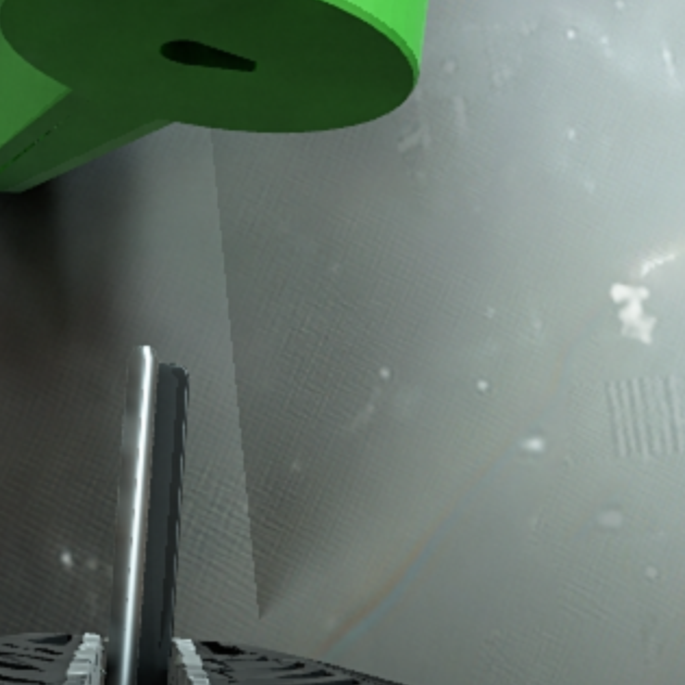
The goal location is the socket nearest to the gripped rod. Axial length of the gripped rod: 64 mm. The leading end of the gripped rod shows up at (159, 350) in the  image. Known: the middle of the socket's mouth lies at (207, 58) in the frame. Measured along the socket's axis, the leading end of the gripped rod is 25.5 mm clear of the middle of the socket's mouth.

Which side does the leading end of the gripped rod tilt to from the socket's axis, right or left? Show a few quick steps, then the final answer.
Leading end at (159, 350)
20 mm back along its center line: (141, 605)
If it were straight, that would be at (120, 603)
The difference has a component of 20.8 px right
At about 13.07 px/mm, that's 20.8 / 13.07 = 1.6 mm
Its rear end leans asin(1.6 / 20) = 5° that way, so its leading end points left
So: left
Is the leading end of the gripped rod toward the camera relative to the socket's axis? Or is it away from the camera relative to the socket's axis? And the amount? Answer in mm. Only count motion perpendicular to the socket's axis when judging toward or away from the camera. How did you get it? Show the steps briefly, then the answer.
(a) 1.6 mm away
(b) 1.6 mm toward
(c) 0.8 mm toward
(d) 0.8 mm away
Leading end at (159, 350), socket at (207, 58)
Gap along the axis ≈ 25.5 mm
Pushed straight in, it lands at (205, 51)
Its miss has a component of 7.0 px toward the camera
Scale that way ≈ 4.43 px/mm
Offset = 7.0 / 4.43 = 1.6 mm
So: b
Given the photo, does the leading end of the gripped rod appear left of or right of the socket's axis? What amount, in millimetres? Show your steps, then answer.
Leading end at (159, 350), socket at (207, 58)
Gap along the axis ≈ 25.5 mm
Pushed straight in, it lands at (205, 51)
Its miss has a component of 2.5 px left
Scale that way ≈ 12.03 px/mm
Offset = 2.5 / 12.03 = 0.2 mm
So: left, 0.2 mm
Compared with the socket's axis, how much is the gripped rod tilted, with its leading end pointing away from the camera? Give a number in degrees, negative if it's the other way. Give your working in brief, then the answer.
If it were straight, the gripped rod would be seen about 79° from end-on
It's seen about 79° from end-on
Its rear end leans 79 - 79 = 0°
So: 0
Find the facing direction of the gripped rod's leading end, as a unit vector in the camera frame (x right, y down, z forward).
[0.05, -0.98, 0.21]
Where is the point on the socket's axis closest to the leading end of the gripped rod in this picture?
(161, 353)
